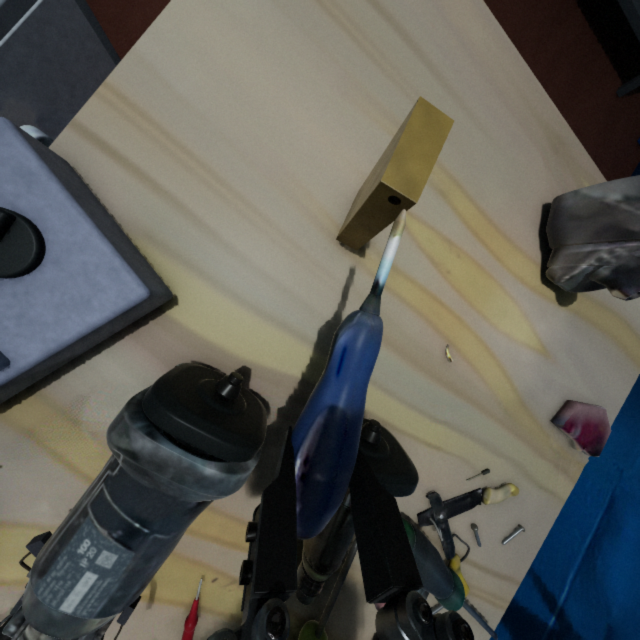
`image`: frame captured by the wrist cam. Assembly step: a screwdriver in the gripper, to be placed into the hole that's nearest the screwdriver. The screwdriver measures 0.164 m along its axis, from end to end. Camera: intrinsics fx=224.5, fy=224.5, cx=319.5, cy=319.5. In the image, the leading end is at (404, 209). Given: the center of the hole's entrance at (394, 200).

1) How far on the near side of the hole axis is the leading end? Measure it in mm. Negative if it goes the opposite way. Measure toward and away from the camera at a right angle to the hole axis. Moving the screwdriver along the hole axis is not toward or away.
8.0
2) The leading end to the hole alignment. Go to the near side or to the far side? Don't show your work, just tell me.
far side
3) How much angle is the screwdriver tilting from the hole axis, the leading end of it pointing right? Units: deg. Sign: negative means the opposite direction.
-7.4
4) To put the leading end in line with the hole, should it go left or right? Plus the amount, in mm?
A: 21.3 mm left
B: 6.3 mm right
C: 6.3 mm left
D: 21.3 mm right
C
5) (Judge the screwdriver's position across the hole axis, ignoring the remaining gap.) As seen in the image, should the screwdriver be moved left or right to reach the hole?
Left
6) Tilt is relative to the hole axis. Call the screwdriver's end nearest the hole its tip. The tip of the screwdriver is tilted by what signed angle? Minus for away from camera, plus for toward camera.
+8.9°
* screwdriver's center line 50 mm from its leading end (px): (371, 313)
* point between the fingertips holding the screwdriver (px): (319, 431)
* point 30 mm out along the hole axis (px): (369, 254)
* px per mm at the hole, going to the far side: 1.3
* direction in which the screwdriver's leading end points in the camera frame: [0.28, -0.95, -0.11]
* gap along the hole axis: 7.8 mm
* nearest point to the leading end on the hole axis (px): (387, 214)
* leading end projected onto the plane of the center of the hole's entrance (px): (411, 194)
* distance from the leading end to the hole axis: 10.1 mm
